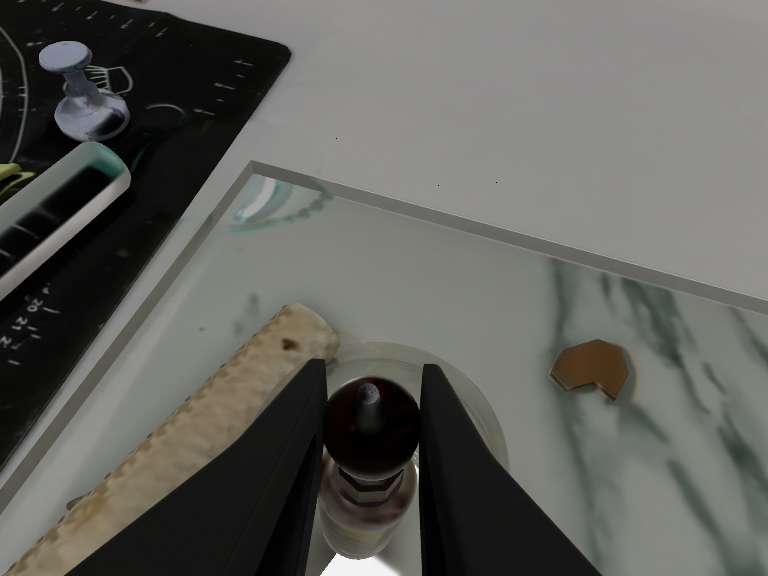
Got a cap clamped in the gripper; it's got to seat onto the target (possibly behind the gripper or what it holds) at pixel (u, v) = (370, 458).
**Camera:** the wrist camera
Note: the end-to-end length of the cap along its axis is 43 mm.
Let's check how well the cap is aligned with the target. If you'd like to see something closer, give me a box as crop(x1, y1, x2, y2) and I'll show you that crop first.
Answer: crop(220, 236, 560, 576)
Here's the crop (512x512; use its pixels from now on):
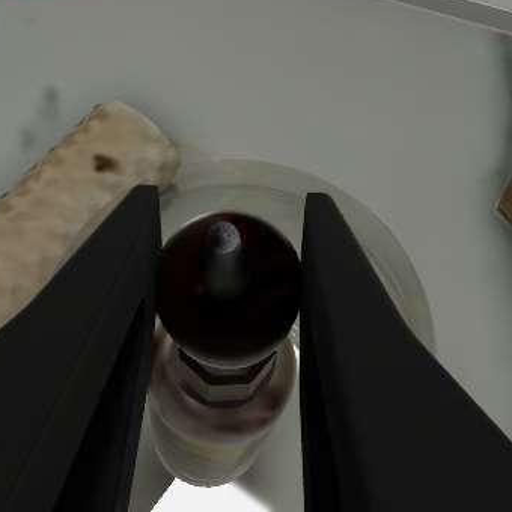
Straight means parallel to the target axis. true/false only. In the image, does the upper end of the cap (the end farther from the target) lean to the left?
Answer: true
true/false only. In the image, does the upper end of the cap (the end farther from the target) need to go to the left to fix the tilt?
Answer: false
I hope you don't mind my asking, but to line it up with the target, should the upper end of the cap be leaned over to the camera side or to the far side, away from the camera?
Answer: Far side
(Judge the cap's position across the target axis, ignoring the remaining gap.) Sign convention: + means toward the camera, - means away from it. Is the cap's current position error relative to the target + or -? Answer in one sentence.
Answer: The error is -.
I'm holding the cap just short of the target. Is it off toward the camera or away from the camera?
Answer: It's off away from the camera.
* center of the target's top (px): (227, 334)
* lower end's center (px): (229, 298)
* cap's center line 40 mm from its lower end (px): (222, 241)
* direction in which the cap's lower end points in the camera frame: [0.00, 0.40, 0.92]
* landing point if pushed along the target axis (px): (228, 308)
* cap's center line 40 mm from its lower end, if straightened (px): (247, 177)
